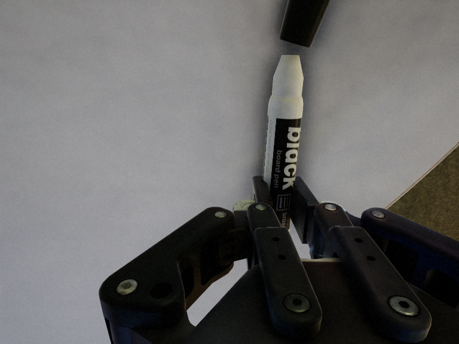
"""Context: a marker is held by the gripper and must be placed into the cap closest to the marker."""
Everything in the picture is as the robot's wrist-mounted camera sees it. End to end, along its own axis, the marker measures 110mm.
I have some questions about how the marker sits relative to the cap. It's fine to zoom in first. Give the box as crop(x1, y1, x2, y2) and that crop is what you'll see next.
crop(220, 20, 370, 170)
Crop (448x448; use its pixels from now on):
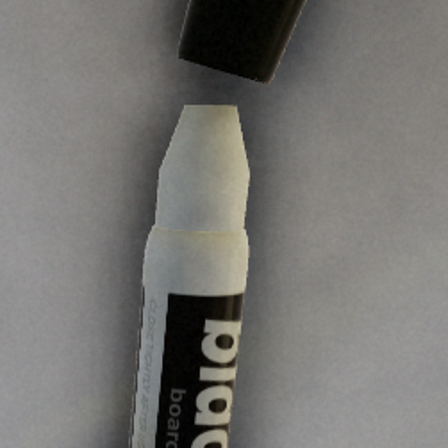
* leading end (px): (210, 105)
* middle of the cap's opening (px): (223, 68)
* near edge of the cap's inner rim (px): (223, 67)
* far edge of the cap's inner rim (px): (222, 69)
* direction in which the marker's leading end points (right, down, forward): [0.03, -0.93, -0.36]
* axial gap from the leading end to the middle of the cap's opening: 6 mm
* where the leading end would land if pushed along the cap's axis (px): (222, 68)
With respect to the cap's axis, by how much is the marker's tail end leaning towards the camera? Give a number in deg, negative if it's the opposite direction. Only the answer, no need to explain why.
+3
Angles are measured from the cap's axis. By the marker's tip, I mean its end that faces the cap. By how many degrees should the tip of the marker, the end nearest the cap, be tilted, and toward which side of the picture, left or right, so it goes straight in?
14° to the right
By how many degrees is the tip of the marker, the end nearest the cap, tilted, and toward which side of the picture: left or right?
14° to the left
